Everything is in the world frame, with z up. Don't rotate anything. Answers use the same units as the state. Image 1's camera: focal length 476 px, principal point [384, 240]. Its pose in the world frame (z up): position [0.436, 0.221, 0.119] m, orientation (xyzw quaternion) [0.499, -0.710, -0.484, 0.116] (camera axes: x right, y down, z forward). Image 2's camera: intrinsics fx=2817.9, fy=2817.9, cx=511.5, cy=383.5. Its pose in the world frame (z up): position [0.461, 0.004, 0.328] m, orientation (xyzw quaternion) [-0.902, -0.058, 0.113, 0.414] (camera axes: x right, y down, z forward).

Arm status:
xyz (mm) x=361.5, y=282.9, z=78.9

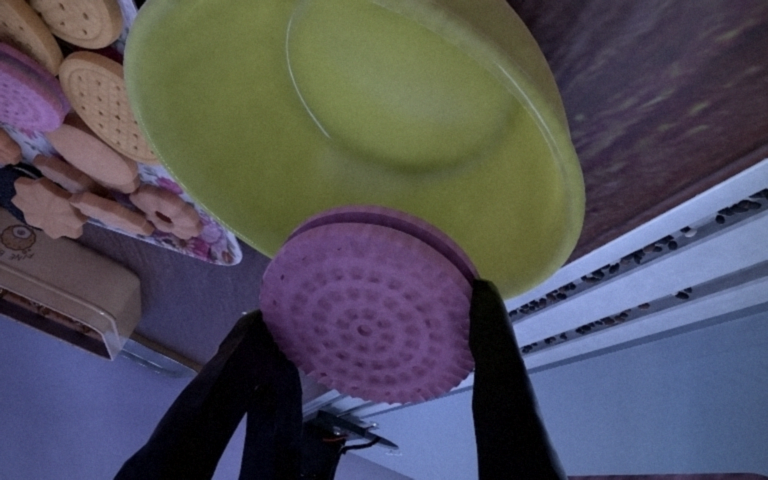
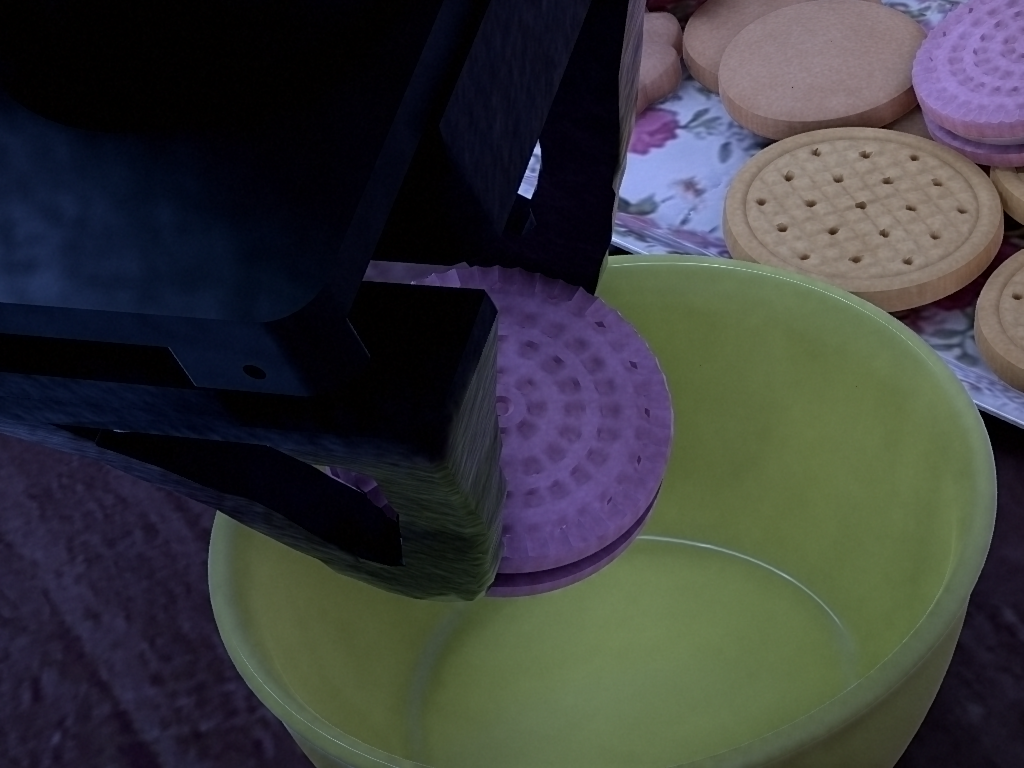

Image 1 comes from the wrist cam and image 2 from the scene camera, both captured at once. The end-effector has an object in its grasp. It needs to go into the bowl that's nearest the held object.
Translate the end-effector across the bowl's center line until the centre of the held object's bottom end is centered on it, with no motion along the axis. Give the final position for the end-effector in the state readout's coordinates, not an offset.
x=369.5, y=299.7, z=78.9
